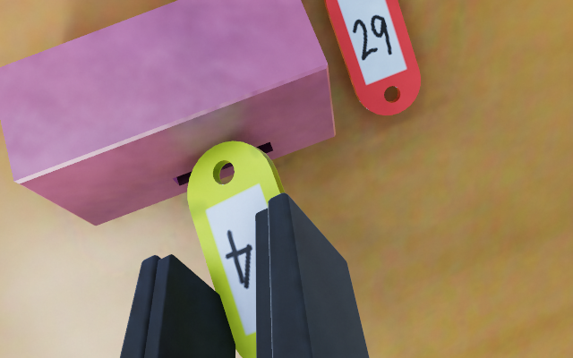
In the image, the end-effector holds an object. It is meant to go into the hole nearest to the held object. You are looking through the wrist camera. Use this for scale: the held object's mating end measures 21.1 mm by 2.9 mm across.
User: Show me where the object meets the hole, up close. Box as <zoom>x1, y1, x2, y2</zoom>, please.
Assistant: <zoom>100, 60, 310, 270</zoom>
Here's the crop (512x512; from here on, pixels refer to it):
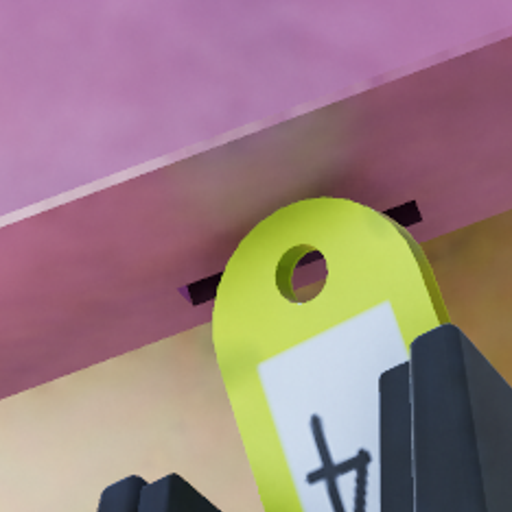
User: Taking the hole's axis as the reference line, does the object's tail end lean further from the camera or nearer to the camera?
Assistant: further
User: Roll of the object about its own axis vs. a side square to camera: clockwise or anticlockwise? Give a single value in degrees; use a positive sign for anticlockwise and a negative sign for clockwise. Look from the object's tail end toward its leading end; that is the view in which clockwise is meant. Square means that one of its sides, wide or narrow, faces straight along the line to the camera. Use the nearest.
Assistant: 25
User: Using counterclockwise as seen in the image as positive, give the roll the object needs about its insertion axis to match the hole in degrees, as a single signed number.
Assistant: -19
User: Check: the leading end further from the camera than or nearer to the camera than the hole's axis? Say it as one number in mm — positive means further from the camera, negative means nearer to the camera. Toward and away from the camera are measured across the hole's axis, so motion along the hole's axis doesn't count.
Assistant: -11.0
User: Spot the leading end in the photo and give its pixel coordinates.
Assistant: (287, 212)
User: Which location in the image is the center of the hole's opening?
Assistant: (301, 254)
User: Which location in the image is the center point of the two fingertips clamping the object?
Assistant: (353, 496)
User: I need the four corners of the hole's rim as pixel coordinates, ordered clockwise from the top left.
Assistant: (175, 288), (414, 199), (423, 220), (193, 306)
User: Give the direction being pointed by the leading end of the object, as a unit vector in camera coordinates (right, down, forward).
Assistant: [-0.33, -0.90, 0.29]
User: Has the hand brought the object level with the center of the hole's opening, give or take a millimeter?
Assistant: yes
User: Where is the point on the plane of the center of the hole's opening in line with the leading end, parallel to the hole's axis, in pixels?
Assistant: (287, 211)
